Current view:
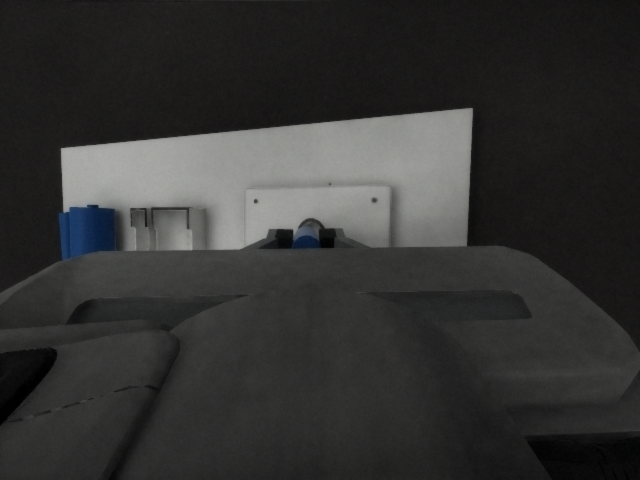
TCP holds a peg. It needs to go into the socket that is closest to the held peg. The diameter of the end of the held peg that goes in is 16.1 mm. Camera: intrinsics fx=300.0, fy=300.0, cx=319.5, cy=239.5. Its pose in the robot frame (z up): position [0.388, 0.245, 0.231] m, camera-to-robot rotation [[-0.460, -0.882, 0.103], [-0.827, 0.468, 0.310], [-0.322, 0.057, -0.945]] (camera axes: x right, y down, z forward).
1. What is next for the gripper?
Tilt the peg's rear end 8° toward the top of the picture and 21° further from the camera, pivoting on its leading end. Move the peg 2.4 mm toward the top of the picture. Then slide it straight in.
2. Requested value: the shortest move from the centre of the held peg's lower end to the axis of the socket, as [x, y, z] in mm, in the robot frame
[2.1, -1.3, 0.0]
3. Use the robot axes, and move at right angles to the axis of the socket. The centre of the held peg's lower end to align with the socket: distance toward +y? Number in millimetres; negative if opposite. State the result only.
-1.3
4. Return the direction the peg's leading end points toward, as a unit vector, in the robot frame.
[0.26, 0.27, -0.93]
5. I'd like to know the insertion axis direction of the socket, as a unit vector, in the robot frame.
[0.00, 0.00, -1.00]
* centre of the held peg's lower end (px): (306, 237)
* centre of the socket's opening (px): (311, 233)
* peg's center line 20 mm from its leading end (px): (306, 242)
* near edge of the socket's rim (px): (322, 232)
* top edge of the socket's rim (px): (309, 221)
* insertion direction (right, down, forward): [0.32, -0.06, 0.94]
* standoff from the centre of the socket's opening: 9.7 mm
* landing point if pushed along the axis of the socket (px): (310, 236)
